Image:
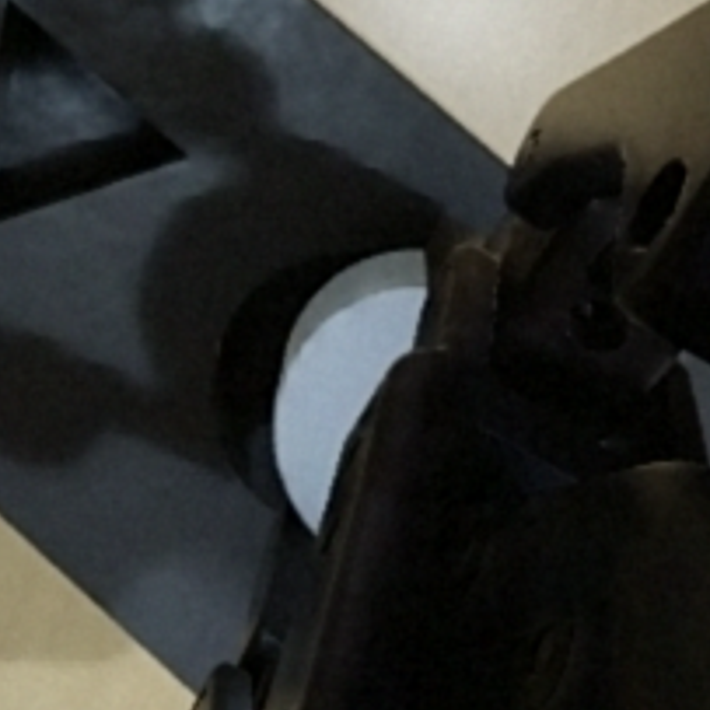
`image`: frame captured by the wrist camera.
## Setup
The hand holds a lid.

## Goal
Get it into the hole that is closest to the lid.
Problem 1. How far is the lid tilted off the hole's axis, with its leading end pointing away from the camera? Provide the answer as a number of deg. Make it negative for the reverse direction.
0

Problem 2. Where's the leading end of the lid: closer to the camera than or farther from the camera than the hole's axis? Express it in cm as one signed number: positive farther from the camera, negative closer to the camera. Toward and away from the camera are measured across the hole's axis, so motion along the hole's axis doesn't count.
-0.34

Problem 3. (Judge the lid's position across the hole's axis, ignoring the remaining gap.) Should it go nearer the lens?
No
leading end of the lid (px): [421, 388]
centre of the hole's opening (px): [353, 395]
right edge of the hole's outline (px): [499, 386]
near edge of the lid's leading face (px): [407, 249]
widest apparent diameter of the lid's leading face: 287 px
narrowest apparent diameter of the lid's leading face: 271 px
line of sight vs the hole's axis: 23°
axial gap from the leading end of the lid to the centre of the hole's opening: 0.67 cm
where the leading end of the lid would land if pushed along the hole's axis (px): [418, 371]
